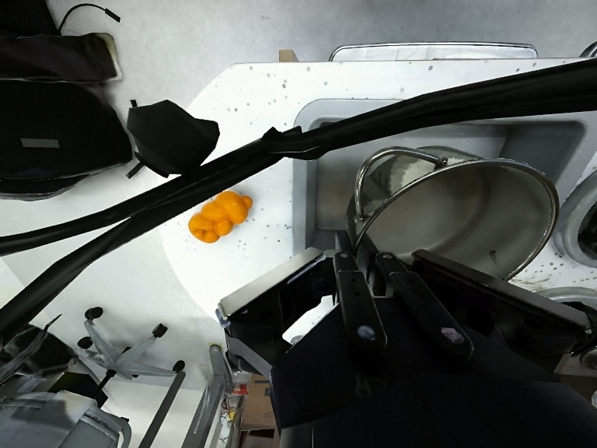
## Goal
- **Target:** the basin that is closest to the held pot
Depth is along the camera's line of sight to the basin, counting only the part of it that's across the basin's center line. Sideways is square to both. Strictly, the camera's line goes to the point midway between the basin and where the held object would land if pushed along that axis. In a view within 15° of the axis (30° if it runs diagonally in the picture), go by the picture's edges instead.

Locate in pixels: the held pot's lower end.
x=408, y=208

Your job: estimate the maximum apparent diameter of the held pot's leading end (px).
126

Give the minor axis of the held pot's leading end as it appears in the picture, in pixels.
89

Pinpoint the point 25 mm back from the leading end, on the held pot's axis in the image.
x=421, y=223

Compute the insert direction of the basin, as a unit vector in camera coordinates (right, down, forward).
[0.09, -0.49, 0.87]

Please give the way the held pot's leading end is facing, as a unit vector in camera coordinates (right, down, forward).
[-0.02, -0.55, 0.83]

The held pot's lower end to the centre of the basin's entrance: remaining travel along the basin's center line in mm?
19 mm

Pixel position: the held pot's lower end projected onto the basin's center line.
x=426, y=215

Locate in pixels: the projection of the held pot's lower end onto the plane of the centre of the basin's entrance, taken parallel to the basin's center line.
x=401, y=200

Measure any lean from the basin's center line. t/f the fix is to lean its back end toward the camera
true

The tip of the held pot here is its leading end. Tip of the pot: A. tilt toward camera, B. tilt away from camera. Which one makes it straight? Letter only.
B

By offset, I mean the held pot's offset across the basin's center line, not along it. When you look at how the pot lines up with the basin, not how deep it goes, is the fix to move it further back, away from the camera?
Yes

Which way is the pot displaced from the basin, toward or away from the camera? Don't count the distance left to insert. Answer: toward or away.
toward

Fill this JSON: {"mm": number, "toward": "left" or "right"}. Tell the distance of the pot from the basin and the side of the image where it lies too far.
{"mm": 8, "toward": "left"}
